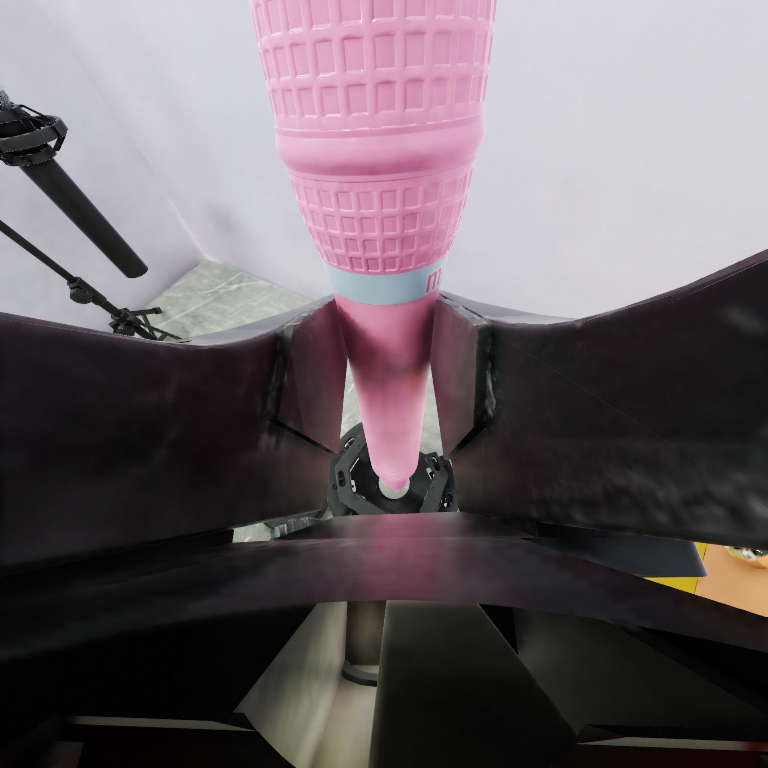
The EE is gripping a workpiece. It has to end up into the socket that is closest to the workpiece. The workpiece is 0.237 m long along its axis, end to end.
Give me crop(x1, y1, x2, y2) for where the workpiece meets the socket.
crop(350, 440, 450, 540)
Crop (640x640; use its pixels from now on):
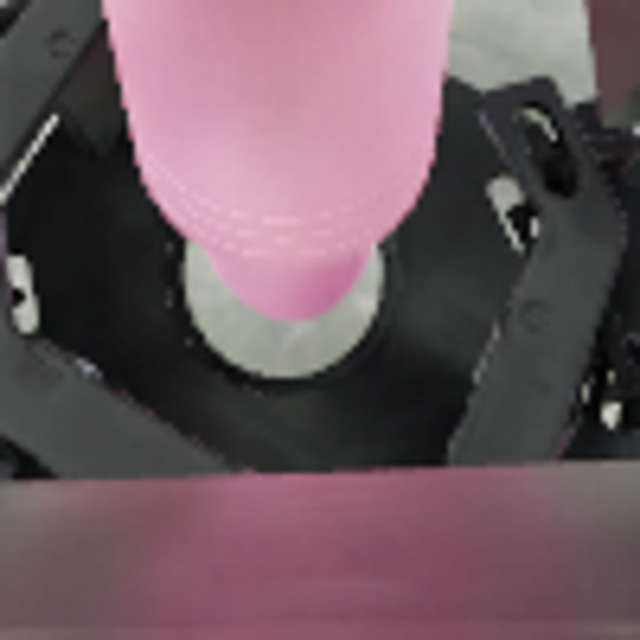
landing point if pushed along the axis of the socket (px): (293, 288)
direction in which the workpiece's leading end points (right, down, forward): [0.05, 0.66, 0.75]
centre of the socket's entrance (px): (278, 268)

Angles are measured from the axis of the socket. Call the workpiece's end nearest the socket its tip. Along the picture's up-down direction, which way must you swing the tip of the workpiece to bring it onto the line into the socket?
Upward

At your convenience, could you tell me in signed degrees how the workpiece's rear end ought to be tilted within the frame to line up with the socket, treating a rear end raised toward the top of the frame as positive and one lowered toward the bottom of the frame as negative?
-13.8°
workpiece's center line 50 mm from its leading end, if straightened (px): (282, 181)

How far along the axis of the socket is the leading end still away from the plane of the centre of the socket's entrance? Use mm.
Hard to tell when looking along the axis: about 8 to 34 mm. A side view would settle it.
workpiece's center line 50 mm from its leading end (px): (281, 61)

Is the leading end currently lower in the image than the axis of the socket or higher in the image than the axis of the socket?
lower

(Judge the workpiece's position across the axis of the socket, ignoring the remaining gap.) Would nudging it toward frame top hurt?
No
